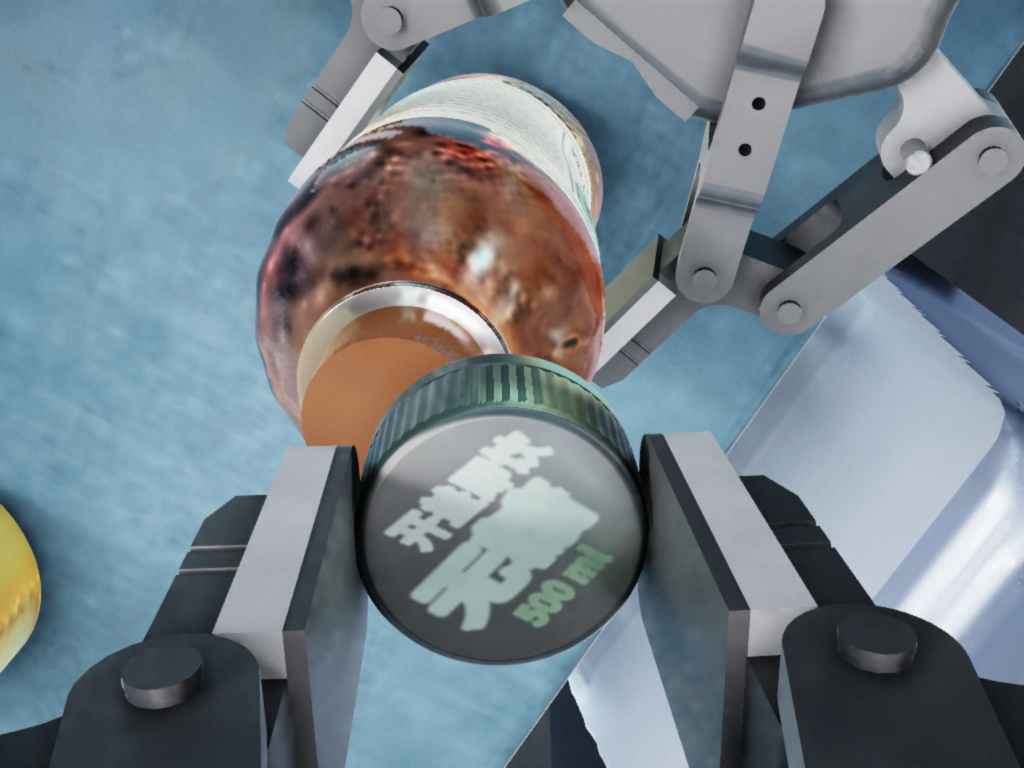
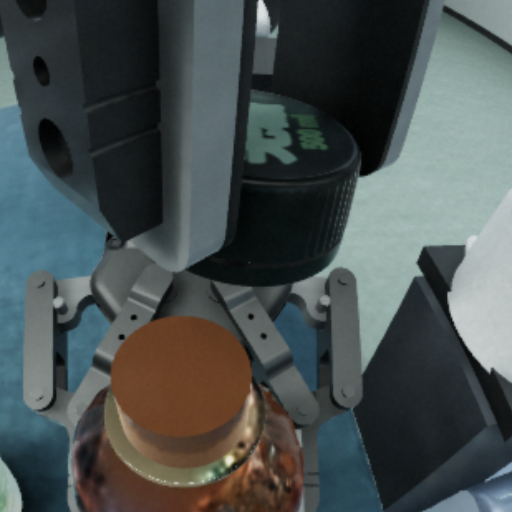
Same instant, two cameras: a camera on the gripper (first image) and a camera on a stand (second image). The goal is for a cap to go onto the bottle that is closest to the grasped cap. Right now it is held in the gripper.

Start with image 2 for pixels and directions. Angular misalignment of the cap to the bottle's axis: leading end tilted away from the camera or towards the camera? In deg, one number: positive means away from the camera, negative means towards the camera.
-3.2
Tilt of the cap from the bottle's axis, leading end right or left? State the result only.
left
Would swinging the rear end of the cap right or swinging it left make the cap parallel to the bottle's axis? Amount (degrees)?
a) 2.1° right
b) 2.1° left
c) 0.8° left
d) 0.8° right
b
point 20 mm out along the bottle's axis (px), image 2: [178, 296]
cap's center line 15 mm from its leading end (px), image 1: [505, 542]
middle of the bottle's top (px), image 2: [181, 371]
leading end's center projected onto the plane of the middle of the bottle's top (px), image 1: [503, 401]
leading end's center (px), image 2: [242, 218]
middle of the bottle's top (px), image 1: [392, 424]
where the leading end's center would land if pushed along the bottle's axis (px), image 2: [232, 316]
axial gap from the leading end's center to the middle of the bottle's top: 24 mm
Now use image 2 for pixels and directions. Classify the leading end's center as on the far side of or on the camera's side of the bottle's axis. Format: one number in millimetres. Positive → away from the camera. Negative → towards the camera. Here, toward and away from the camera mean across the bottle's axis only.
13
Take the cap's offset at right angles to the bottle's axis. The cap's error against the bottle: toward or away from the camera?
Away
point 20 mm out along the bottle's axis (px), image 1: [372, 489]
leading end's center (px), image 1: [499, 479]
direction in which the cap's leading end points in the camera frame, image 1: [-0.05, -0.34, 0.94]
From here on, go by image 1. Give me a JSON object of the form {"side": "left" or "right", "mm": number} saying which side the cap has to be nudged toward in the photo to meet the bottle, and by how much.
{"side": "left", "mm": 14}
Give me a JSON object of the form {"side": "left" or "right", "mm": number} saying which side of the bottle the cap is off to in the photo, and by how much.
{"side": "right", "mm": 14}
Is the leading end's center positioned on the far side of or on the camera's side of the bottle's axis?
camera's side
